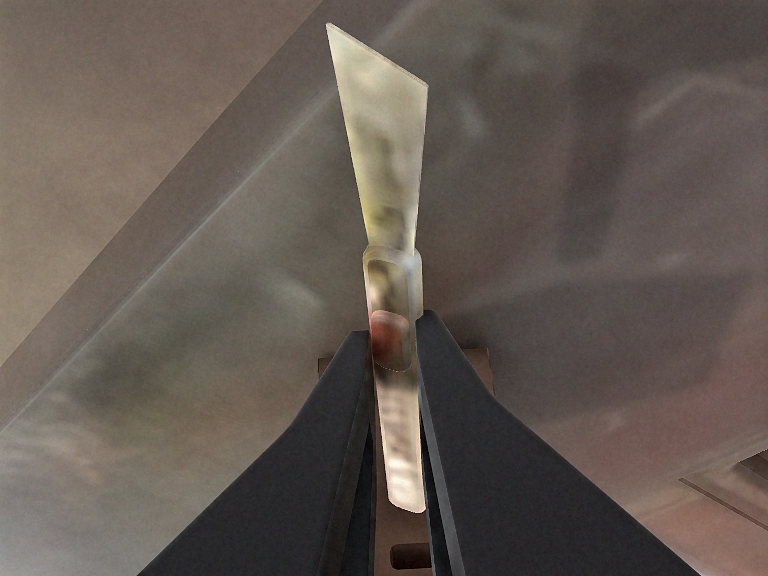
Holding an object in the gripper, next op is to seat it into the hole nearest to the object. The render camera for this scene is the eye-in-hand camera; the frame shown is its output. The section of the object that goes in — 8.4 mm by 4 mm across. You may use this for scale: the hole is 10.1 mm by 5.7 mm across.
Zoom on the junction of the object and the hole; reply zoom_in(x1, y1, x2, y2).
zoom_in(320, 376, 520, 576)
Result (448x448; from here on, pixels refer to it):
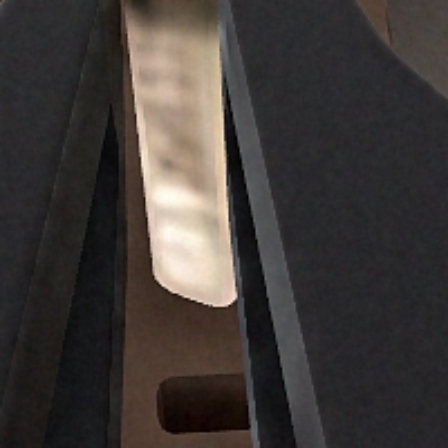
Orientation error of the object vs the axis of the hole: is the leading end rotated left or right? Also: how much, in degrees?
right, 0.1°
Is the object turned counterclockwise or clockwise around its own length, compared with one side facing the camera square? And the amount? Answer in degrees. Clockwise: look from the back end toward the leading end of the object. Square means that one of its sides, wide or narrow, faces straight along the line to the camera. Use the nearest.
clockwise, 24.0°
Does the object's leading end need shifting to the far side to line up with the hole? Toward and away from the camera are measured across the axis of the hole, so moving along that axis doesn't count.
no
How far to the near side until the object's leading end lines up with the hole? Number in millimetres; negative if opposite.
+5.5
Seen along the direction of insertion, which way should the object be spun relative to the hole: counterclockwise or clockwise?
It should be spun counterclockwise.
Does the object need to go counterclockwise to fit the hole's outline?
Yes
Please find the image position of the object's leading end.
(199, 286)
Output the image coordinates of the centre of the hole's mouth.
(208, 403)
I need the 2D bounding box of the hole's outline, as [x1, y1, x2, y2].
[156, 372, 262, 434]
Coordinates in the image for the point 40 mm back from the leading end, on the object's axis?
(181, 38)
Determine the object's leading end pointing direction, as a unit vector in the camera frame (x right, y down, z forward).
[0.06, 0.67, 0.74]
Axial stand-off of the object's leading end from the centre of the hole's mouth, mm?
13.1 mm
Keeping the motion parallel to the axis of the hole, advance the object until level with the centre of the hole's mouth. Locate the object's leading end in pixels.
(204, 349)
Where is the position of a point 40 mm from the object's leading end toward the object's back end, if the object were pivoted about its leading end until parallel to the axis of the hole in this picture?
(182, 38)
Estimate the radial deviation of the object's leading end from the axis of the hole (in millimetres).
5.5 mm
